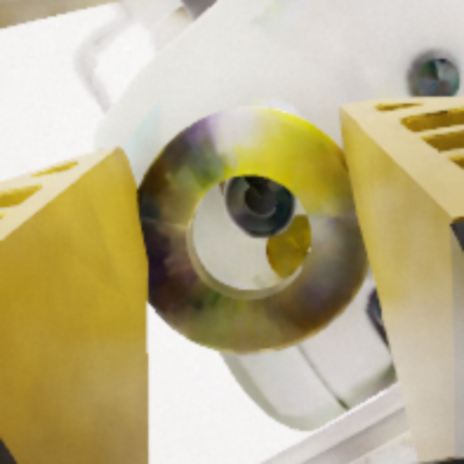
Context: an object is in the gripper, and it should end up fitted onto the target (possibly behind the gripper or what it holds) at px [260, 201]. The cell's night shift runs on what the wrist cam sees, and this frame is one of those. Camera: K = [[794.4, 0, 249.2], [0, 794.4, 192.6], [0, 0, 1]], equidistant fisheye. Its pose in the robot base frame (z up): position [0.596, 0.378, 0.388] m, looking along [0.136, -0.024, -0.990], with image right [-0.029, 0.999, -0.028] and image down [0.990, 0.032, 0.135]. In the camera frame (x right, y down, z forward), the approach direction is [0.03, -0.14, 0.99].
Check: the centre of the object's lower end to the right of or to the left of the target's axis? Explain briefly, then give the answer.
Leading end at [248, 230], target at [260, 201]
Gap along the axis ≈ 1.9 mm
Pushed straight on, it lands at [249, 227]
Its miss has a component of 11.1 px left
Scale that way ≈ 6.62 px/mm
Offset = 11.1 / 6.62 = 1.7 mm
=> Left
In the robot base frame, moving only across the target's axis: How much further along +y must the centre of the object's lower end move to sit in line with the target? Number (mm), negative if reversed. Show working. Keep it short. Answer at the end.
Move right ≈ 1.7 mm, along [-0.03, 1.00, 0.00]
Move toward the bottom of the picture ≈ -4.0 mm, along [1.00, 0.03, 0.00]
y: 1.7 × 1.0 + -4.0 × 0.03 = 1.6 mm
=> 1.6
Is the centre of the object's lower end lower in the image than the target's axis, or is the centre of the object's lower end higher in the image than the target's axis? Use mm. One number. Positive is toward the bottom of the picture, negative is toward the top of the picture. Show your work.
Leading end at [248, 230], target at [260, 201]
Gap along the axis ≈ 1.9 mm
Pushed straight on, it lands at [249, 227]
Its miss has a component of 26.2 px toward the bottom of the picture
Scale that way ≈ 6.54 px/mm
Offset = 26.2 / 6.54 = 4.0 mm
=> 4.0
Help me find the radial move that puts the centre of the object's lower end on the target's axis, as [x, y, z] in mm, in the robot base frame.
[-4.1, 1.6, 0.0]
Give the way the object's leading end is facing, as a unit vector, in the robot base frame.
[-0.03, 0.02, -1.00]
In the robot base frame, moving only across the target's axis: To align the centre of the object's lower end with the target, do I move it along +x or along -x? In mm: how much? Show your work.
Move right ≈ 1.7 mm, along [-0.03, 1.00, 0.00]
Move toward the bottom of the picture ≈ -4.0 mm, along [1.00, 0.03, 0.00]
x: 1.7 × -0.03 + -4.0 × 1.0 = -4.1 mm
=> -x, 4.1 mm
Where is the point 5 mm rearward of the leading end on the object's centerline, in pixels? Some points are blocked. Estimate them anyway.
[246, 237]
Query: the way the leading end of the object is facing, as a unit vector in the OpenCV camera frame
[0.05, -0.16, 0.99]
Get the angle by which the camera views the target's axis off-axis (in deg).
8°
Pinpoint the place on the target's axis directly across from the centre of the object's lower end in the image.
[260, 203]
